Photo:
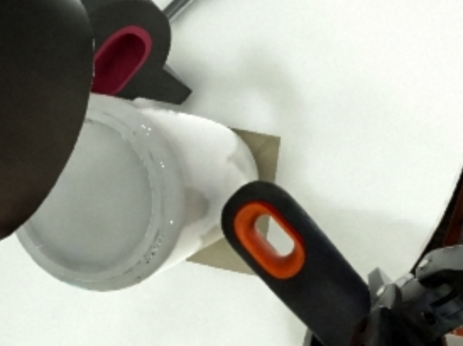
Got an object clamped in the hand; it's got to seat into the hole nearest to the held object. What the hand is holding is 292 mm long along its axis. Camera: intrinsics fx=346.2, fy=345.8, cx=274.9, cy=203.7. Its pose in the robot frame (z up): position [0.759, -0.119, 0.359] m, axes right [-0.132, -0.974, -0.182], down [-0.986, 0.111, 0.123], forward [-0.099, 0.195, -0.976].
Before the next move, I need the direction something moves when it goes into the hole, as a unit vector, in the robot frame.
[0.80, 0.59, 0.00]

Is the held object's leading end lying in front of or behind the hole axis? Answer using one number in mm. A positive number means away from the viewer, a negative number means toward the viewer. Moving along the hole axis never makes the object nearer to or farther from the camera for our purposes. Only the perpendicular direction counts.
-1.7

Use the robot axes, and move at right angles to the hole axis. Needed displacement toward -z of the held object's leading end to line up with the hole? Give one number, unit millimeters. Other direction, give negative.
1.5

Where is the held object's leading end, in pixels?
[234, 193]

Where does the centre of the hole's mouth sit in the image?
[114, 67]

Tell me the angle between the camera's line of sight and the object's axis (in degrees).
81.6°

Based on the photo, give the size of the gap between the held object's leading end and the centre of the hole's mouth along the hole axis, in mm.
87.2 mm

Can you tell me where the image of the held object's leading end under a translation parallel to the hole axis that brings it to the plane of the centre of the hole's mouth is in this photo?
[113, 65]

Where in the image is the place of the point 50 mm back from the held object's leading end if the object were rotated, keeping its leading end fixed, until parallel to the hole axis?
[305, 269]
